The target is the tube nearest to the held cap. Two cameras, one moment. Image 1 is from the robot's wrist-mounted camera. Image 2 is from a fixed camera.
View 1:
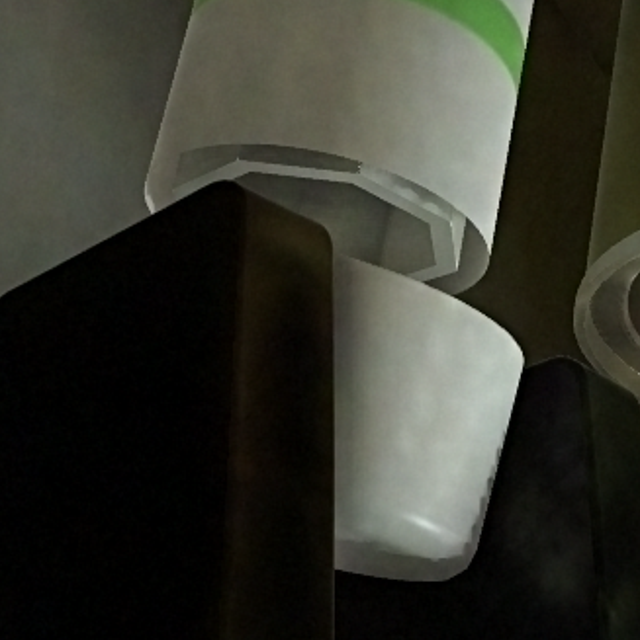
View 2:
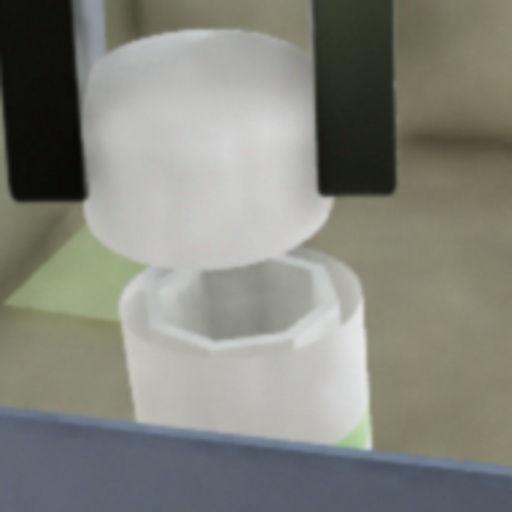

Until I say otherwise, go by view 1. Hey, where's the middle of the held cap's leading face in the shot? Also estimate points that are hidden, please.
(333, 309)
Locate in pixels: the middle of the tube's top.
(316, 231)
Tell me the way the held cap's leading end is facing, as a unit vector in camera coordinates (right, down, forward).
[0.25, -0.92, 0.30]
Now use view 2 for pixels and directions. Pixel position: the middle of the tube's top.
(239, 295)
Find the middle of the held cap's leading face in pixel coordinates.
(207, 201)
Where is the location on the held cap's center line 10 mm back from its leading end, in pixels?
(199, 114)
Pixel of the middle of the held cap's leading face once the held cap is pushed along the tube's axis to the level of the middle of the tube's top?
(214, 268)
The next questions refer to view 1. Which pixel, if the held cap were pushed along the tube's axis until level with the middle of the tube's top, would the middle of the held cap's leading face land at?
(355, 198)
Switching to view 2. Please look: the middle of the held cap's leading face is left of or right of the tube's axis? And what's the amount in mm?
2.2 mm left
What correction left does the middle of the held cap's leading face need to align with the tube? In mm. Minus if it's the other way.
-2.2
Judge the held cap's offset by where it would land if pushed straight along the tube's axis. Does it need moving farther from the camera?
No.
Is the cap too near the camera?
No
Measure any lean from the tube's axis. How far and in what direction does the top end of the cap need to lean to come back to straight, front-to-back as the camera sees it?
8° away from the camera
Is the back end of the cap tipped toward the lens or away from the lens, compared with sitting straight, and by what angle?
Toward the lens, 8°
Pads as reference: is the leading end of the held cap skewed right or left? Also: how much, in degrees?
1° right
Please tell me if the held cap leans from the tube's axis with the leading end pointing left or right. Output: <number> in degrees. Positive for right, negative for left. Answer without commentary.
-1
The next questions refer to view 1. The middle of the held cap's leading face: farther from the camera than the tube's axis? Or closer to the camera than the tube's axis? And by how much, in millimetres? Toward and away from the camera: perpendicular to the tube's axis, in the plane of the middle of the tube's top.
6.2 mm closer
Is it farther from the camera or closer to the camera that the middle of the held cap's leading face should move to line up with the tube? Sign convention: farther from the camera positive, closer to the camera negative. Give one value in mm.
6.2
